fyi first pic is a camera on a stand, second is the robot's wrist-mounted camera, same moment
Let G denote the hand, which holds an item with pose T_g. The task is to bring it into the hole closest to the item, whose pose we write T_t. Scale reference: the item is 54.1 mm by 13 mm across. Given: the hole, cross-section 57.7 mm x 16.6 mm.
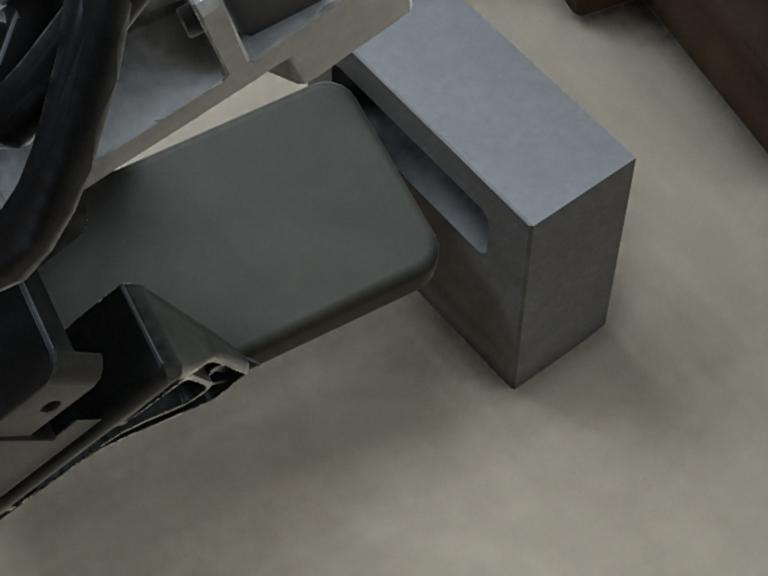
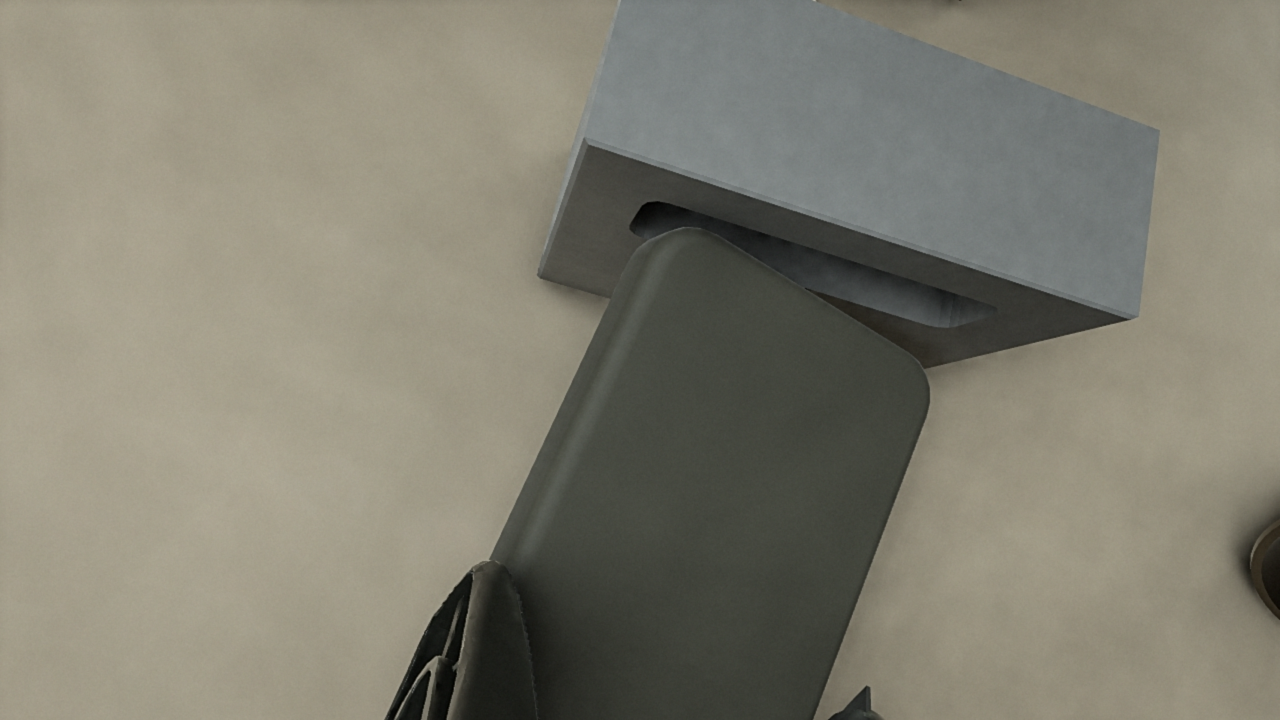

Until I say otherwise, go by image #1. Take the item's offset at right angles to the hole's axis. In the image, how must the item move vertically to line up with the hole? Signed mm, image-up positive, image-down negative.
+1 mm

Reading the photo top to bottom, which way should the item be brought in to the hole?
Toward the top

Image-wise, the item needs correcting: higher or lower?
Higher

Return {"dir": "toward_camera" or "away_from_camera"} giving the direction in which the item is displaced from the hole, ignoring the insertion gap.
{"dir": "away_from_camera"}

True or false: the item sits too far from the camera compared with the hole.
True

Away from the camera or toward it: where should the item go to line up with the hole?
Toward it

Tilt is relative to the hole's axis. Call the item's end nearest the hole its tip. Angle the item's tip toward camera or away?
away

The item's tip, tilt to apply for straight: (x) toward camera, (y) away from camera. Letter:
y

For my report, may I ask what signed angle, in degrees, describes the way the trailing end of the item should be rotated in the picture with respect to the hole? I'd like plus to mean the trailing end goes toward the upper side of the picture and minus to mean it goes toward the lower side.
-7.4°

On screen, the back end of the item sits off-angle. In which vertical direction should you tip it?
Down
